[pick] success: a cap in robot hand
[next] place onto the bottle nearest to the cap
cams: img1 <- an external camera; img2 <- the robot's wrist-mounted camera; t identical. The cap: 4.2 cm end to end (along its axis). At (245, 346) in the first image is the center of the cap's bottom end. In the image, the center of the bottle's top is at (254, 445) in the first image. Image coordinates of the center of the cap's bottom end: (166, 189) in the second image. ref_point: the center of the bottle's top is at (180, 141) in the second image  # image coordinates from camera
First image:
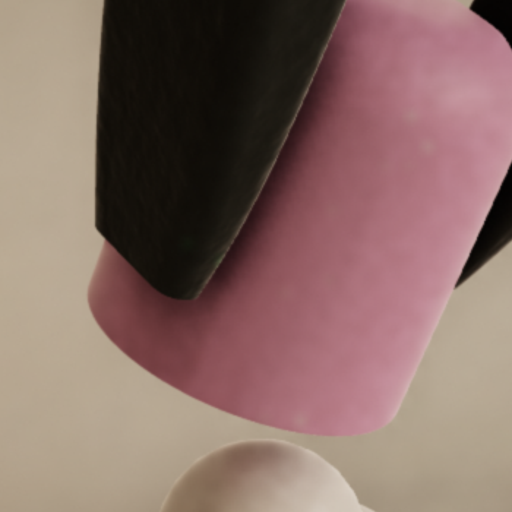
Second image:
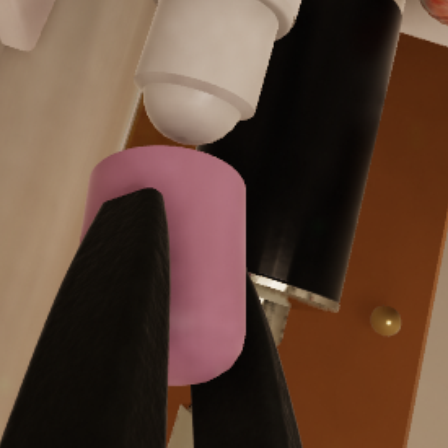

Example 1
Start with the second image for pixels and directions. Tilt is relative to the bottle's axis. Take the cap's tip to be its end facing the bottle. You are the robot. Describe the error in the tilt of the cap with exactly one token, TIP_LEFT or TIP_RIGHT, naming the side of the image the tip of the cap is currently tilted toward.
TIP_LEFT
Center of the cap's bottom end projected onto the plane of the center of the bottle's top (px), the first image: (251, 446)
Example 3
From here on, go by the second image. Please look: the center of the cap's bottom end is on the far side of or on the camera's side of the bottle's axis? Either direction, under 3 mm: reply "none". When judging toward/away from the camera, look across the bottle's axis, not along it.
none
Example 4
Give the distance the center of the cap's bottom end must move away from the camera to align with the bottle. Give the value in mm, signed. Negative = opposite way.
-0.4
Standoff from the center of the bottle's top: 11.7 mm
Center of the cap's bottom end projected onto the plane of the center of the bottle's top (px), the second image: (180, 142)
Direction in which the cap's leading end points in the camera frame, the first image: [-0.36, 0.80, 0.48]
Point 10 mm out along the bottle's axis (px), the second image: (168, 181)
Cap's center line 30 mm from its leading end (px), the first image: (347, 92)
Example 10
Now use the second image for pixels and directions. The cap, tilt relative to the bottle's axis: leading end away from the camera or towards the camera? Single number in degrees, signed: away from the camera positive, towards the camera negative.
23
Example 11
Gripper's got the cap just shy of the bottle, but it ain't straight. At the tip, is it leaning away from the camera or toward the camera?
Away
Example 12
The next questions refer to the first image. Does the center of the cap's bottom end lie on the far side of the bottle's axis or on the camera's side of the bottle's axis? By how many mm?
Camera's side, 0.3 mm
